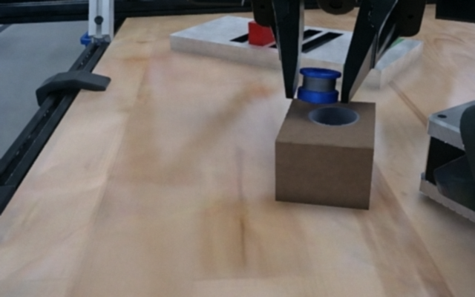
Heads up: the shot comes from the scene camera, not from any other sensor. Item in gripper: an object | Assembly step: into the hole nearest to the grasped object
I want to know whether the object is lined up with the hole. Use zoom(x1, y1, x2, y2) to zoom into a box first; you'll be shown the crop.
zoom(220, 0, 380, 160)
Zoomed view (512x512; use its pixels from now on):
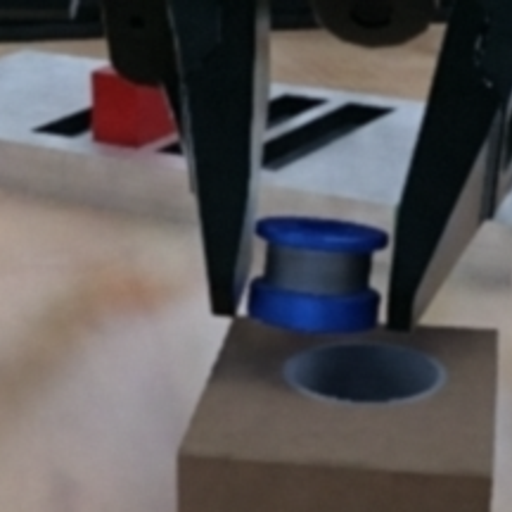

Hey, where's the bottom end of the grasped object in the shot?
[311, 319]

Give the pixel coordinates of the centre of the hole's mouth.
[364, 372]

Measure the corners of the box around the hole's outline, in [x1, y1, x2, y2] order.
[290, 344, 439, 402]

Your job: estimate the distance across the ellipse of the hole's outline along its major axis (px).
149

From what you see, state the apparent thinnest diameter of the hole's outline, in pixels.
58

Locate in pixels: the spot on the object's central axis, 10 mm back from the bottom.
[319, 253]

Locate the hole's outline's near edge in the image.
[363, 402]

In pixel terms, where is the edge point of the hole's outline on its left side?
[290, 369]

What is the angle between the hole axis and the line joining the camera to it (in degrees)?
67

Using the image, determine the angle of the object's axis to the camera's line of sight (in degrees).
79

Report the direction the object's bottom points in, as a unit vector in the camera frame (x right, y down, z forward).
[-0.08, 0.95, 0.29]

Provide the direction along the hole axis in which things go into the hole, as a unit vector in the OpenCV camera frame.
[0.03, 0.89, 0.45]

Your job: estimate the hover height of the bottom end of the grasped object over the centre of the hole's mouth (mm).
7.4

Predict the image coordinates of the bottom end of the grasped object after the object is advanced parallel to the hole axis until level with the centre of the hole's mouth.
[309, 364]

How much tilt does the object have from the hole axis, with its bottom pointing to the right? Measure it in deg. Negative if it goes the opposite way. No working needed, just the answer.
-5

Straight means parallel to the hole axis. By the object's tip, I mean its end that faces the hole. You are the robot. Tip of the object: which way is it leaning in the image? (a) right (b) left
b

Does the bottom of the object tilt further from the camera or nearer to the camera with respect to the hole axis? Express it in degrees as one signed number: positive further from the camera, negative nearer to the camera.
-10

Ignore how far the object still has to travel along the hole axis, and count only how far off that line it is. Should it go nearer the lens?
Yes

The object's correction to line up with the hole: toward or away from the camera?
Toward

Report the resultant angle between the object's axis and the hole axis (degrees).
11
